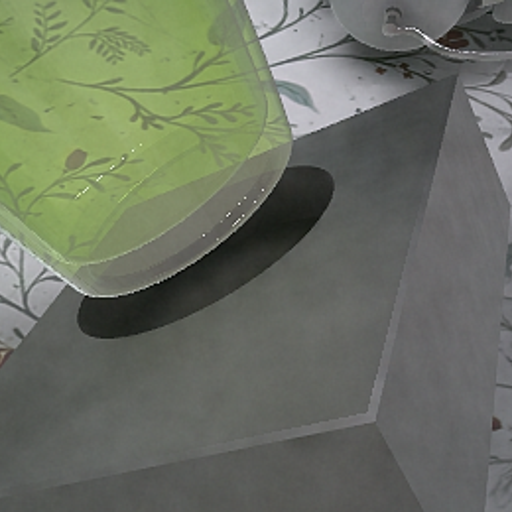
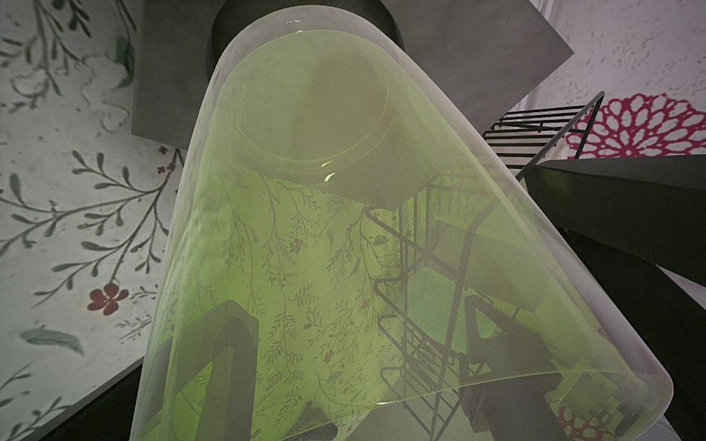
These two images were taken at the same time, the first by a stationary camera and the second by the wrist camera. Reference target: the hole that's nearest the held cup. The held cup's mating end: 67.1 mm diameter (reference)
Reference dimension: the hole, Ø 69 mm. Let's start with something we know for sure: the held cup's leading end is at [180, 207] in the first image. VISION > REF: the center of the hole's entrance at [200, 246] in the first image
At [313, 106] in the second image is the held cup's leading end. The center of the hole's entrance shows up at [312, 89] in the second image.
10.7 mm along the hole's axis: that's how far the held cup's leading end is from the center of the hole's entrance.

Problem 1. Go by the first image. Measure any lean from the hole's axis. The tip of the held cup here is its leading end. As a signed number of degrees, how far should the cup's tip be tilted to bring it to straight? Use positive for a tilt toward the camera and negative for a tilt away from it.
+5.8°
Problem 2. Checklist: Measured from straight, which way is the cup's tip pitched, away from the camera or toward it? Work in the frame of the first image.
The tip is pitched 5.8° away from the camera.
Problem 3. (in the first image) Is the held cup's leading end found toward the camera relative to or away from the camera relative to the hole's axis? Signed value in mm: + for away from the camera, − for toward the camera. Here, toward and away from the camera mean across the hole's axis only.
0.3
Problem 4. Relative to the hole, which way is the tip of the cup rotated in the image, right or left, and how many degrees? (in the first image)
Right, 5.4 degrees
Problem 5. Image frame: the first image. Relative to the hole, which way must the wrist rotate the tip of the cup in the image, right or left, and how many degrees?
Left, 5.4 degrees
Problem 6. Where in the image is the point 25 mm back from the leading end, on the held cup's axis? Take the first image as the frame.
[116, 120]
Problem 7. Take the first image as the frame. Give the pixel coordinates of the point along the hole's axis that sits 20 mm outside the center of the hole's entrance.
[158, 174]
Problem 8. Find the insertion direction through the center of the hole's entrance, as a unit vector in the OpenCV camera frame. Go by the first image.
[0.48, 0.77, 0.43]
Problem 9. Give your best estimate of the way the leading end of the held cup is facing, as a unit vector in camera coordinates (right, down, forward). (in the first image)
[0.54, 0.67, 0.51]
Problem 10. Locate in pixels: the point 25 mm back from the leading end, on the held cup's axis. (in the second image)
[327, 162]
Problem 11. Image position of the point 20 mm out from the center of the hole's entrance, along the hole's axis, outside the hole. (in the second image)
[315, 125]
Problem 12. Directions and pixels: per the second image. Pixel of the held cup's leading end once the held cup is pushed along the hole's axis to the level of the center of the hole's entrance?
[311, 88]
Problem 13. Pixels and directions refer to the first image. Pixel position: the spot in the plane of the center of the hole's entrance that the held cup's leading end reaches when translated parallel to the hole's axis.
[202, 244]
